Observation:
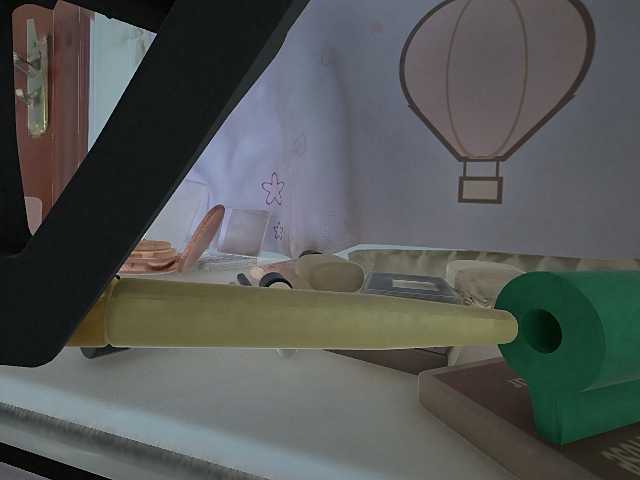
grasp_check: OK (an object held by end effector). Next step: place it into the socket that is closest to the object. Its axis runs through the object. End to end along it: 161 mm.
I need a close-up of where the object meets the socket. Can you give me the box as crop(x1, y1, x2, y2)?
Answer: crop(380, 190, 610, 420)
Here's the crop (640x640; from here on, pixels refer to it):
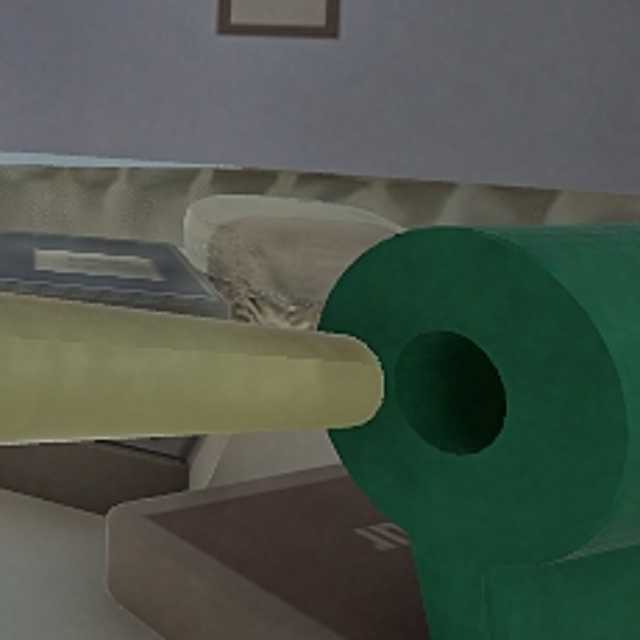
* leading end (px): (356, 380)
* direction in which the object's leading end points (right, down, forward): [0.95, 0.10, 0.31]
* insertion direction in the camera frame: [0.92, 0.02, 0.39]
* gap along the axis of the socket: 12.4 mm
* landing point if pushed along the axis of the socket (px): (459, 370)
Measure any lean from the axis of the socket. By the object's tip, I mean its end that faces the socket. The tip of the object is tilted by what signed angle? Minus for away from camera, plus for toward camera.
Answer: +3°
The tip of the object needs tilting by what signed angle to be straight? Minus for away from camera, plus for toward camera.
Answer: -3°
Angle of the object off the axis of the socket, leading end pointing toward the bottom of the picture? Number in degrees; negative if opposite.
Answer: +6
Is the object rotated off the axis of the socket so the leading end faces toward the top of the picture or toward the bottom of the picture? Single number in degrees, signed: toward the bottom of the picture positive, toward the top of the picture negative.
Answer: +6
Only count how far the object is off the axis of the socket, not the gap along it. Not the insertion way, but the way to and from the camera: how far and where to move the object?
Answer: 1.6 mm farther from the camera
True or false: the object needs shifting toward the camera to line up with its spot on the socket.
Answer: False
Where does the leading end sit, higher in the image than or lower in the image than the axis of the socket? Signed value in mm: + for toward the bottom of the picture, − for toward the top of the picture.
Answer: -1.7
